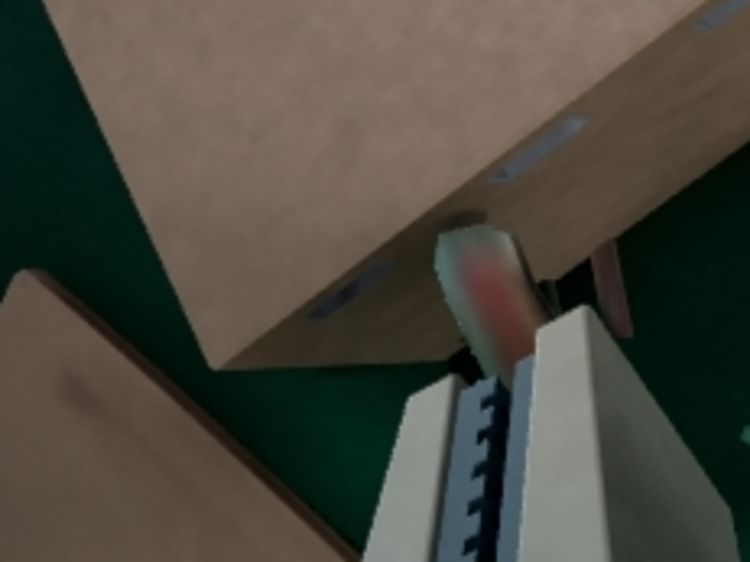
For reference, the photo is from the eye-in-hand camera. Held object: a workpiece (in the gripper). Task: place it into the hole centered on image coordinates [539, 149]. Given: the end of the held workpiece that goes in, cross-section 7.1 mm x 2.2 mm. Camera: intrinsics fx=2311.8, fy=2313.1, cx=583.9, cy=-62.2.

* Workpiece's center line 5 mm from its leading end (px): (487, 282)
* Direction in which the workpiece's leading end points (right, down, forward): [-0.49, -0.84, 0.25]
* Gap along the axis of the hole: 1.3 mm
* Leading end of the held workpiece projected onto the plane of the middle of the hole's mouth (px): (449, 211)

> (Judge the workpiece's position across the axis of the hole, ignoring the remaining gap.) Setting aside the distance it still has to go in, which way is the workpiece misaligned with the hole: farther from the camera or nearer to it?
Farther

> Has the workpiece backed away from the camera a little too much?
Yes

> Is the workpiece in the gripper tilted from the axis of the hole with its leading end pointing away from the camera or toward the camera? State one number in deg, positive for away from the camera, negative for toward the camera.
-8

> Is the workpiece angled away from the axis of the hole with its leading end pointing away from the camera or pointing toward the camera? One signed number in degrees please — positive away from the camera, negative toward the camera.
-8

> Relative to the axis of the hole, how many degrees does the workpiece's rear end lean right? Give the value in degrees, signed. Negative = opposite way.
+1
